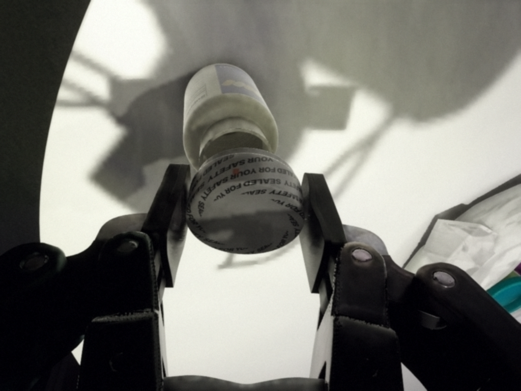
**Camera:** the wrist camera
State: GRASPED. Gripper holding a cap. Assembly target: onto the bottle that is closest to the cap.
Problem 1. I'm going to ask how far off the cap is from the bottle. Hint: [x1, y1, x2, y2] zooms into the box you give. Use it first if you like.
[170, 60, 360, 250]
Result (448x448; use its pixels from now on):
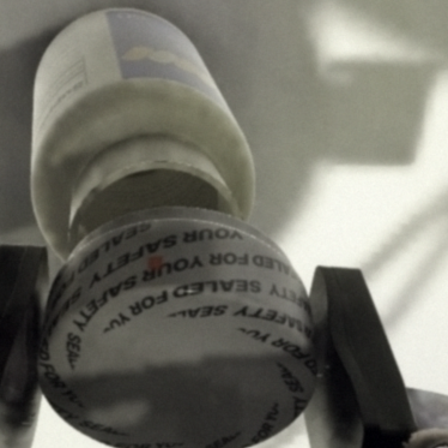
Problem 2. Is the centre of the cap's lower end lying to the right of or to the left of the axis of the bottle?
Right
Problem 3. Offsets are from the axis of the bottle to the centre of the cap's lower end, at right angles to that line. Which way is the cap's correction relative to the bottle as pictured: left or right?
Left
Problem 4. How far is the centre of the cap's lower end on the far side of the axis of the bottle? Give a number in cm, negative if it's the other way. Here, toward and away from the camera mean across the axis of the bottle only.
-0.4
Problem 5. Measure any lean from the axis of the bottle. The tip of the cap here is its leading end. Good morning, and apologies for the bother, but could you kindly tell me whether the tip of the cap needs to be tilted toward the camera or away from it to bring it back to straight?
Away
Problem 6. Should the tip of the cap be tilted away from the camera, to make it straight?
Yes
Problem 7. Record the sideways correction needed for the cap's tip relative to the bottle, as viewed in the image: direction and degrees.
Left, 12.1°
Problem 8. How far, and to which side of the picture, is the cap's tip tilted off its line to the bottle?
12.1° to the right
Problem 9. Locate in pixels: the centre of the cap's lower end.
(180, 296)
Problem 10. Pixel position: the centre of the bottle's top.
(158, 245)
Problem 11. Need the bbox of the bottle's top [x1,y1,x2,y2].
[67, 161, 245, 319]
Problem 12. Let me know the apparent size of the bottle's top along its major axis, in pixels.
179 px
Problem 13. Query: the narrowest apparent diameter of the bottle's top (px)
155 px
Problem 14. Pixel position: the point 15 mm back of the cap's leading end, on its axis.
(177, 373)
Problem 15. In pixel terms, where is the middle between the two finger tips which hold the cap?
(180, 301)
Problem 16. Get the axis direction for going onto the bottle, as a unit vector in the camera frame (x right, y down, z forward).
[-0.18, -0.57, 0.80]
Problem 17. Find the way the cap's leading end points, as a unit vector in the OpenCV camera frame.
[0.00, -0.75, 0.66]
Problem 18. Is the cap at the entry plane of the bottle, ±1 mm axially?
No
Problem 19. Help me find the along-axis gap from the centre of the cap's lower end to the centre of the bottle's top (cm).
2.4 cm
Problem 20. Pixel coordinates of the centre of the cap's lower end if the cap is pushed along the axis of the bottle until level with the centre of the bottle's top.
(161, 225)
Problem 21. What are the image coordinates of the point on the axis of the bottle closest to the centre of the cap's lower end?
(176, 318)
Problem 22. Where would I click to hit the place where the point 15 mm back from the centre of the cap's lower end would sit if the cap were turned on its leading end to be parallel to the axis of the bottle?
(195, 354)
